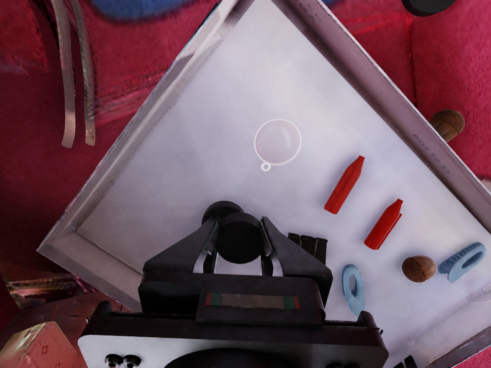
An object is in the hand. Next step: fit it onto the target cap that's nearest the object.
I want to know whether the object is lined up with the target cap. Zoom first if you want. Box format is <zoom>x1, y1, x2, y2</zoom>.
<zoom>170, 130, 310, 270</zoom>
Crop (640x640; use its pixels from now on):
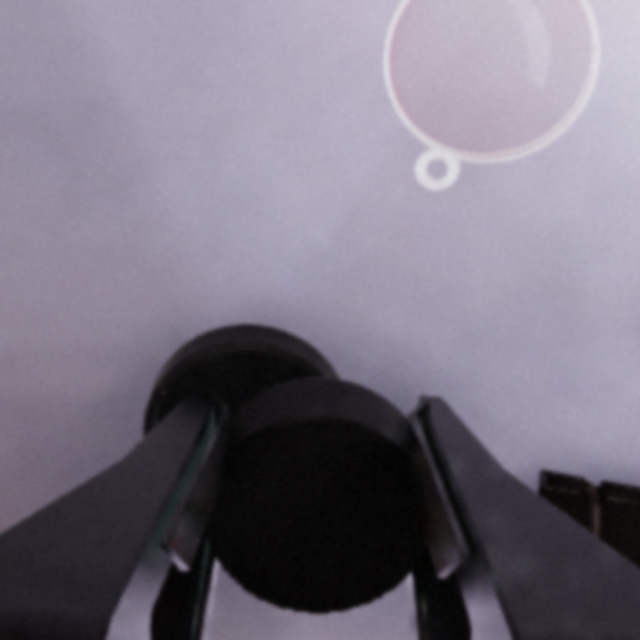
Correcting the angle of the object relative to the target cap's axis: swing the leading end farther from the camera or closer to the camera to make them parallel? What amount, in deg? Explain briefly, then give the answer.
If it were straight, the object would be seen about 30° from end-on
It's seen about 30° from end-on
Its back end leans 30 - 30 = 0°
So: 0°
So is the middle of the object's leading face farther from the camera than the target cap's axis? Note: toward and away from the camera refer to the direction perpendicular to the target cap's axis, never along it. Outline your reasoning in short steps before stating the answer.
Leading end at (319, 472), target cap at (246, 437)
Gap along the axis ≈ 6.5 mm
Pushed straight on, it lands at (320, 451)
Its miss has a component of 8.4 px farther from the camera
Scale that way ≈ 5.84 px/mm
Offset = 8.4 / 5.84 = 1.4 mm
So: Yes
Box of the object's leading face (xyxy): [213, 376, 425, 563]
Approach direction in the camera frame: [-0.01, -0.33, 0.94]
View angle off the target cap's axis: 28°
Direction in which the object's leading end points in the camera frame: [0.00, -0.33, 0.94]
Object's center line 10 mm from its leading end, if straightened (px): (318, 508)
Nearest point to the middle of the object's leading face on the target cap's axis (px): (243, 458)
